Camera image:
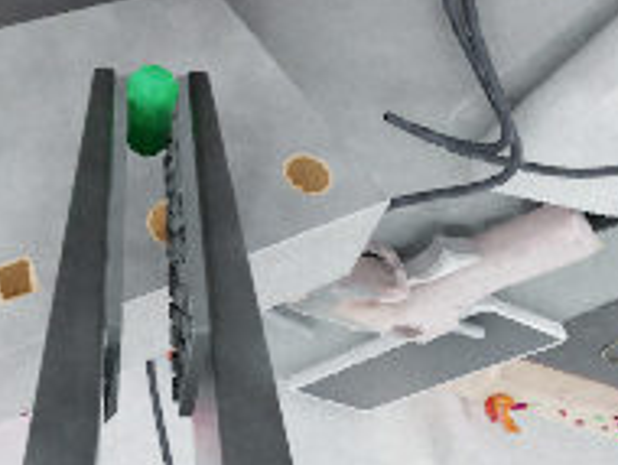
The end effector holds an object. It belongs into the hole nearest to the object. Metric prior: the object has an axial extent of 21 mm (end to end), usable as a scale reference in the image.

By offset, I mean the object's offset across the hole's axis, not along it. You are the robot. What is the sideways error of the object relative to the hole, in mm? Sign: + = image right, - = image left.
-7.7 mm
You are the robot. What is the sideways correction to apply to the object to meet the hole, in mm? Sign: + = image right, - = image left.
+7.7 mm
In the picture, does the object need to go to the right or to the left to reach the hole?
It needs to go to the right.
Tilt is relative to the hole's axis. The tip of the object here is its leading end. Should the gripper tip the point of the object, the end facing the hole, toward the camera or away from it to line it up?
Toward the camera
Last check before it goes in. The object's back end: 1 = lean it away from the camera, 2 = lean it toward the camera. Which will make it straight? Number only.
1
